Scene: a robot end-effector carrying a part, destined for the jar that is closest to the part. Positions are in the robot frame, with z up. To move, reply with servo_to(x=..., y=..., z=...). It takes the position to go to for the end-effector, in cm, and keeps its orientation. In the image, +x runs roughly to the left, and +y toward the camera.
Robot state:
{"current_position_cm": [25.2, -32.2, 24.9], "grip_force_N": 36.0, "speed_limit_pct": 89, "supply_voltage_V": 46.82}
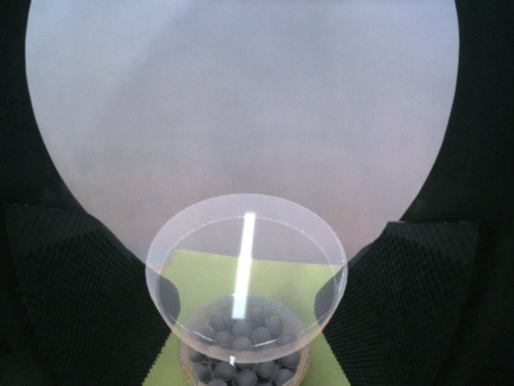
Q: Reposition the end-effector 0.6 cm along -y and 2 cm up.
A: servo_to(x=25.2, y=-32.8, z=26.9)
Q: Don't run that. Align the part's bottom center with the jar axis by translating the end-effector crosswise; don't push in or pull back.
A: servo_to(x=25.3, y=-31.5, z=24.9)
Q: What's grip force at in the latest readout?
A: 36.0 N
